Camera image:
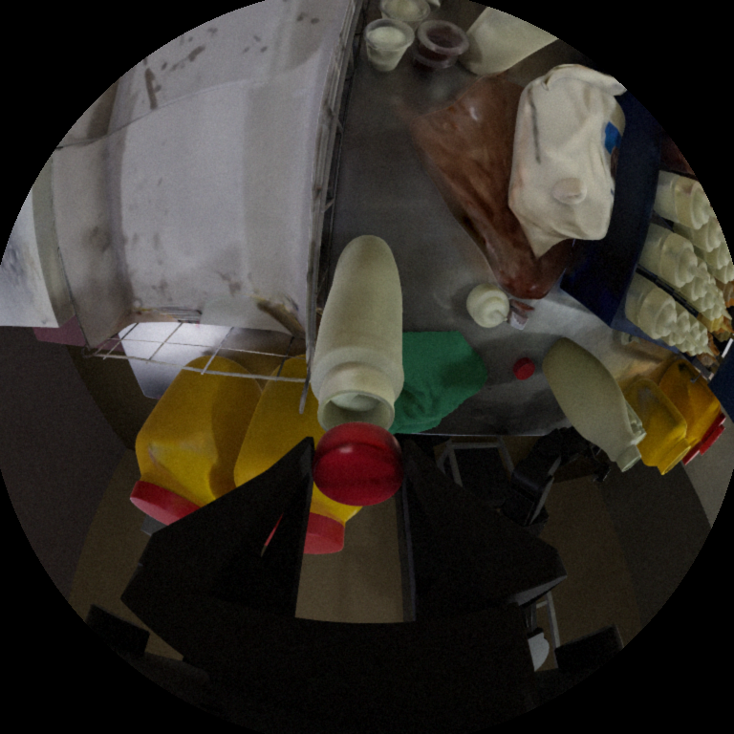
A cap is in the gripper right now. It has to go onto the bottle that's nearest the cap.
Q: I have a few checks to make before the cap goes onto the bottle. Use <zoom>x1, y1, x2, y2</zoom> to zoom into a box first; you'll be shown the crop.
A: <zoom>260, 350, 430, 520</zoom>
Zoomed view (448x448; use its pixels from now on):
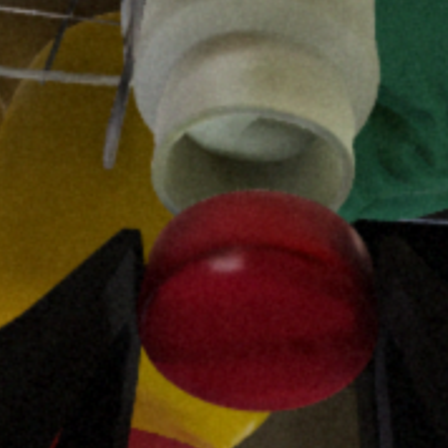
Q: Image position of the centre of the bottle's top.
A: (252, 181)
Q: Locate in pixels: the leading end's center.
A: (259, 283)
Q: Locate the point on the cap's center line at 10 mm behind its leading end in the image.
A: (257, 323)
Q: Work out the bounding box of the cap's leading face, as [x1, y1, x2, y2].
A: [147, 189, 372, 360]
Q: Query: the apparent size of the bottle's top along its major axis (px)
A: 206
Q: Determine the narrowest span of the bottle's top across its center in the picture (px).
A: 135
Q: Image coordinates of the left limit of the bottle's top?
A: (149, 177)
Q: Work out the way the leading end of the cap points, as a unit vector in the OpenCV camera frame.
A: [0.00, -0.35, 0.94]
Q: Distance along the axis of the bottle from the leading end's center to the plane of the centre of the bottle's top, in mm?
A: 9.2 mm
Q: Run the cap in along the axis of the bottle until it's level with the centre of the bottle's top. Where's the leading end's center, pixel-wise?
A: (260, 240)
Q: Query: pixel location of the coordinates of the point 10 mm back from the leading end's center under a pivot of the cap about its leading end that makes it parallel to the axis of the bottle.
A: (258, 334)
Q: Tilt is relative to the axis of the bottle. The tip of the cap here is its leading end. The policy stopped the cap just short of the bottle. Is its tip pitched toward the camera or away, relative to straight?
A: Its tip is pitched away from the camera.
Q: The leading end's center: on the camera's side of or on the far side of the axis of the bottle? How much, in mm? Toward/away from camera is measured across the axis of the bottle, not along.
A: 15.9 mm to the far side
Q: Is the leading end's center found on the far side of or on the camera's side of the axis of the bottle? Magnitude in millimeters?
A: 15.9 mm to the far side
